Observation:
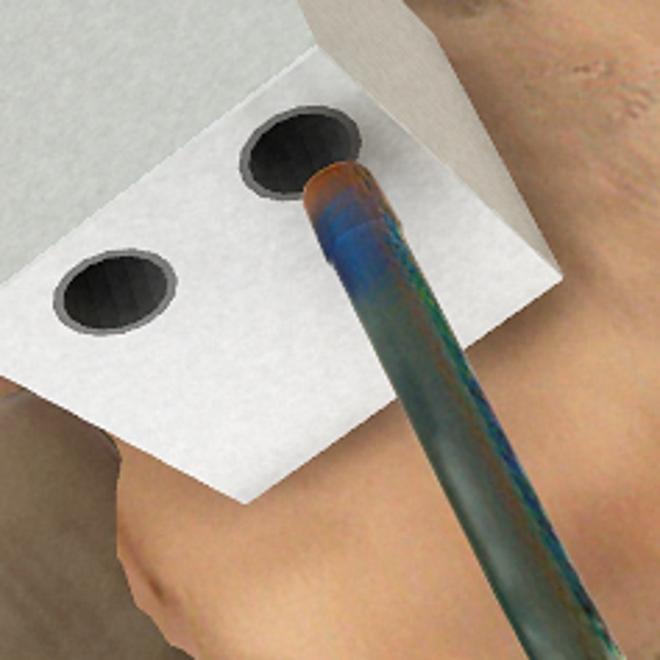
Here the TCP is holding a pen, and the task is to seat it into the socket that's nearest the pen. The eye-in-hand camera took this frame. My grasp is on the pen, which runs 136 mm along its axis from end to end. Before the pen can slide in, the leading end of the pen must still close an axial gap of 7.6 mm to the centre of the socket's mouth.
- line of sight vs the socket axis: 44°
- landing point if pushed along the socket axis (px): (312, 132)
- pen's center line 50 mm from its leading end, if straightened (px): (493, 548)
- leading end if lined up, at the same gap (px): (319, 199)

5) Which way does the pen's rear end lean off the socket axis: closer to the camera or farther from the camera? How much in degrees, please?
farther, 15°

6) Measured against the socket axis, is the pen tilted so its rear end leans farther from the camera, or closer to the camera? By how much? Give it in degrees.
farther, 15°

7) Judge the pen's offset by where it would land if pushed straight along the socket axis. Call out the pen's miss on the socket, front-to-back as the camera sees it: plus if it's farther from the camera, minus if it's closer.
-2 mm

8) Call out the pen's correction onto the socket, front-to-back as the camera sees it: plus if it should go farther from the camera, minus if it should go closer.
+2 mm
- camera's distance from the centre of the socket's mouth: 18.5 cm
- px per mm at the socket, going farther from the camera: 6.5

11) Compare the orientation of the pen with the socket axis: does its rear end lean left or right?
right

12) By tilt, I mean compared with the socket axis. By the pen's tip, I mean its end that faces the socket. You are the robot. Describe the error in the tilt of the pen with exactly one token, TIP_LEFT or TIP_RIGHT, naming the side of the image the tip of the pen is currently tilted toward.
TIP_LEFT
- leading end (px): (331, 177)

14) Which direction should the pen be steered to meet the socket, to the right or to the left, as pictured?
It should be steered to the left.

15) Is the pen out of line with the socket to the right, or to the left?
right
